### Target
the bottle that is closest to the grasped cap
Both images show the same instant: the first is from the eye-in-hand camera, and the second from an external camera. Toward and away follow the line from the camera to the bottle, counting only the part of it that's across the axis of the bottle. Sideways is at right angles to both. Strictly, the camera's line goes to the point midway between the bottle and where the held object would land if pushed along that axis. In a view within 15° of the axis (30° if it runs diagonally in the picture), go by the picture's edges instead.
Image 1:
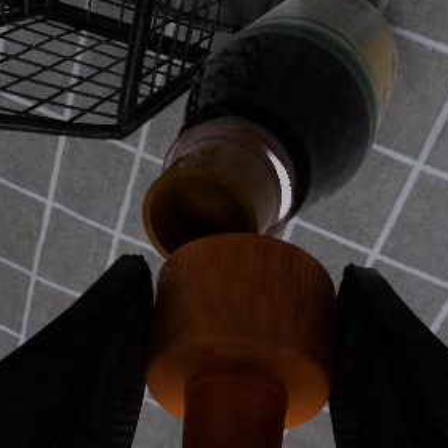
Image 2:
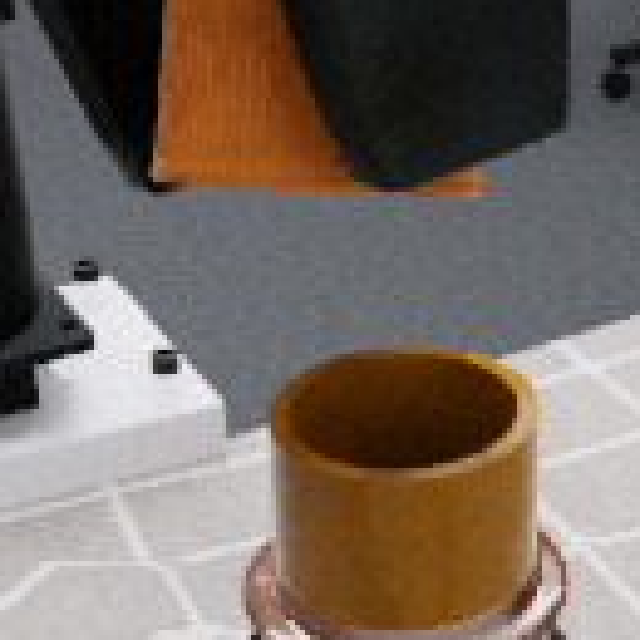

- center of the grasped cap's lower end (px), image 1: (245, 292)
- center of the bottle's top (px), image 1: (198, 223)
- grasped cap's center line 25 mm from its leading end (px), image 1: (232, 422)
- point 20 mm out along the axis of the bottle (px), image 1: (160, 273)
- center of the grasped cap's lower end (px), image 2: (316, 188)
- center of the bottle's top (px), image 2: (403, 409)
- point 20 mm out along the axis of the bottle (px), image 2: (395, 203)
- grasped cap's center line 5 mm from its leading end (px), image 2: (318, 134)
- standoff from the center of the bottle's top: 17 mm
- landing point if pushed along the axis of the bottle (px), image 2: (326, 347)
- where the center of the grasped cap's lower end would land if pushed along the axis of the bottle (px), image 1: (269, 248)
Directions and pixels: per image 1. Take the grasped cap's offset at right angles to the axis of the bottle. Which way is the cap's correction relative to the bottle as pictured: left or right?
Left
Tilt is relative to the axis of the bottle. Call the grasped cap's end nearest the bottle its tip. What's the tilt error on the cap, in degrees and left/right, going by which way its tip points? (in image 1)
18.3° left
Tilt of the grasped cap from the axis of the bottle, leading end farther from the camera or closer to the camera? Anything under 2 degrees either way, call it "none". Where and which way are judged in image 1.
closer
